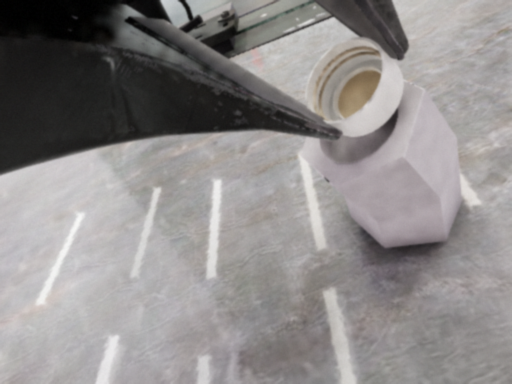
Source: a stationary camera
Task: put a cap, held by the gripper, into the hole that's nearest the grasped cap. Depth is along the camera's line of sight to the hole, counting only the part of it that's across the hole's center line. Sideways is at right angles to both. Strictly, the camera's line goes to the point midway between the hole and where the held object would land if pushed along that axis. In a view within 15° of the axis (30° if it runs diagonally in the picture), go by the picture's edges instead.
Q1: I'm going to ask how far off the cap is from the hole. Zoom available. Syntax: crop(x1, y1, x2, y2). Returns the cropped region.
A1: crop(270, 0, 500, 230)
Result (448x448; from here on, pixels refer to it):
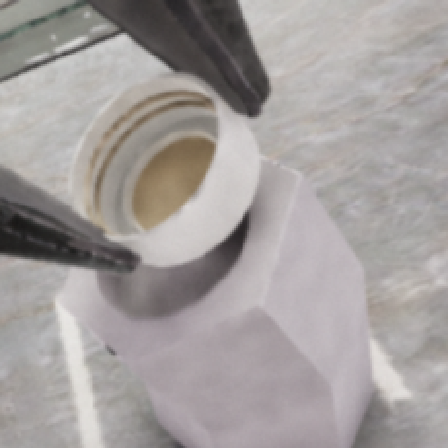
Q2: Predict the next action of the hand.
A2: Tilt the cap's back end 7 degrees to the right and 7 degrees further from the camera, pivoting on its leading end. Move the cap 8.0 mm to the left and 3.0 mm nearer to the camera. Then slide it straight in.
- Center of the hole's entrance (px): [167, 243]
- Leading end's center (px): [182, 190]
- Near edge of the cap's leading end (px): [230, 238]
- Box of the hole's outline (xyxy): [96, 171, 249, 318]
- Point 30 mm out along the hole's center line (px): [74, 145]
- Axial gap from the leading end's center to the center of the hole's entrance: 4.4 mm
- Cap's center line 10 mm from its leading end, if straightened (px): [155, 157]
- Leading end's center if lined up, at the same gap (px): [155, 230]
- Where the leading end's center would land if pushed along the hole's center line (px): [194, 204]
